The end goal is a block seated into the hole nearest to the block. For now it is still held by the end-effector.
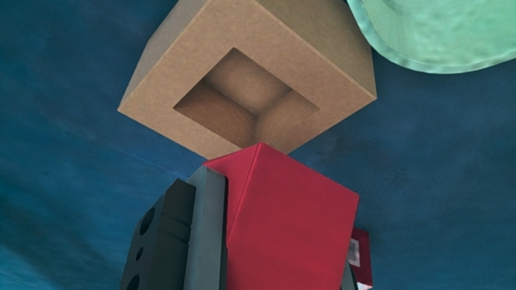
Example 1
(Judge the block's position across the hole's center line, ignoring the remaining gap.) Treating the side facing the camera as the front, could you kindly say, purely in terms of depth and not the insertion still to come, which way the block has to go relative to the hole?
Toward the front
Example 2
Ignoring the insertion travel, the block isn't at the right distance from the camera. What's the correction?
Bring it closer to the camera.
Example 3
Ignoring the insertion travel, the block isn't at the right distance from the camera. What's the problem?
It's too far from the camera.
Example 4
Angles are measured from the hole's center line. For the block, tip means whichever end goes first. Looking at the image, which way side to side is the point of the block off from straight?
Right
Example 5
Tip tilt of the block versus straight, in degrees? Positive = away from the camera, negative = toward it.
-16.6°
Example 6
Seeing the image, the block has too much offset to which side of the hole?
The right
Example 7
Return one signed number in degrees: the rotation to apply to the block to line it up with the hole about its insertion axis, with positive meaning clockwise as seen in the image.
3.2
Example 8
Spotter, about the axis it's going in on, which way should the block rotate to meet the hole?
Clockwise
